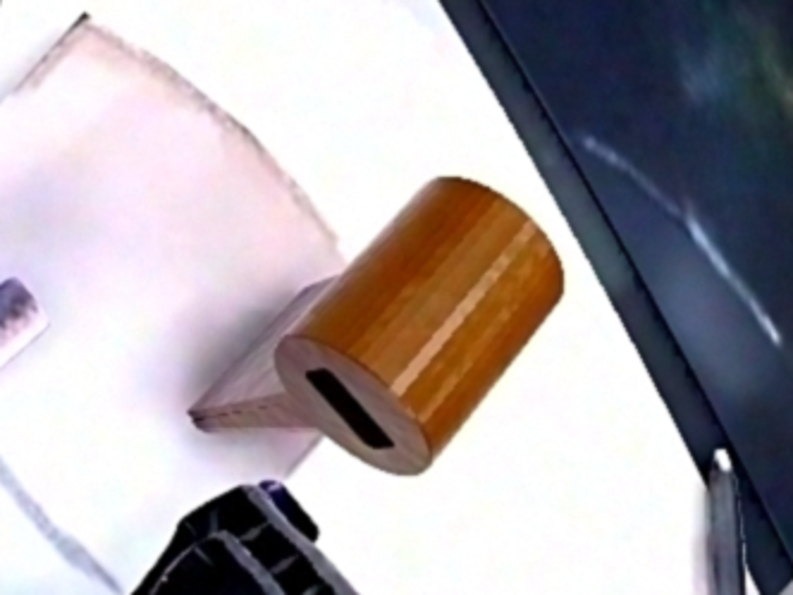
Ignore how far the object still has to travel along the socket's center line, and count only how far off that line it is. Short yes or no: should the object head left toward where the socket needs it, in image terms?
Yes
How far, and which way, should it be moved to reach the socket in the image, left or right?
3.2 mm left
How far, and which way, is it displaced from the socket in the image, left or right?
3.2 mm right
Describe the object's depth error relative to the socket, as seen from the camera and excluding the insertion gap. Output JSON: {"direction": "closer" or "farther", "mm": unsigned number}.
{"direction": "closer", "mm": 2.9}
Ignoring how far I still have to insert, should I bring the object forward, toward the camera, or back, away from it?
I should bring it back.
